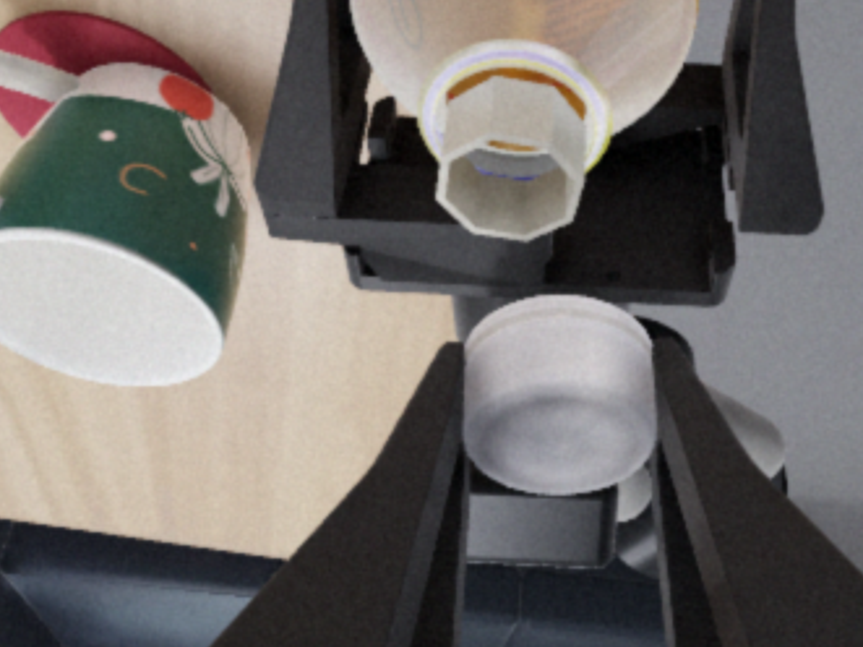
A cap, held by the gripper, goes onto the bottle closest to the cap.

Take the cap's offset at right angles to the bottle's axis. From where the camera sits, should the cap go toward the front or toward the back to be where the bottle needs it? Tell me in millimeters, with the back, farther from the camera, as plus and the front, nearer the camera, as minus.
-12.7 mm

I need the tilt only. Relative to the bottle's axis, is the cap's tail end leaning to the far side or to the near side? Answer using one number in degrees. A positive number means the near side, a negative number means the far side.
7

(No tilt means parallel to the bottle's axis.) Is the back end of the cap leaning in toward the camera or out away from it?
toward

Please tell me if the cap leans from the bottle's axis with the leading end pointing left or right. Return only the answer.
Left

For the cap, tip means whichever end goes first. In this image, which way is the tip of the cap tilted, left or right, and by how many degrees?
Left, 2 degrees

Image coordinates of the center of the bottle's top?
(509, 190)

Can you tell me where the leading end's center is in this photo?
(558, 362)

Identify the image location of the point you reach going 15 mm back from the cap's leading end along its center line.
(559, 440)

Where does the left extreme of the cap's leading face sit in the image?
(462, 359)

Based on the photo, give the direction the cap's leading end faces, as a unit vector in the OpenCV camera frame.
[-0.01, -0.79, 0.61]

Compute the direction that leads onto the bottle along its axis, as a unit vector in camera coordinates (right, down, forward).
[0.04, -0.85, 0.52]

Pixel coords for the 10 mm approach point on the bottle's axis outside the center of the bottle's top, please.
(504, 238)

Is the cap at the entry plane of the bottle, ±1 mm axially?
No

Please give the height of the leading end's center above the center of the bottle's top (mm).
23.3 mm

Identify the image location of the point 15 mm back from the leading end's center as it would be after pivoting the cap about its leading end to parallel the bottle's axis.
(554, 446)

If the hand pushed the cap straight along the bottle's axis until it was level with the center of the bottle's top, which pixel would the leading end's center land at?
(563, 248)
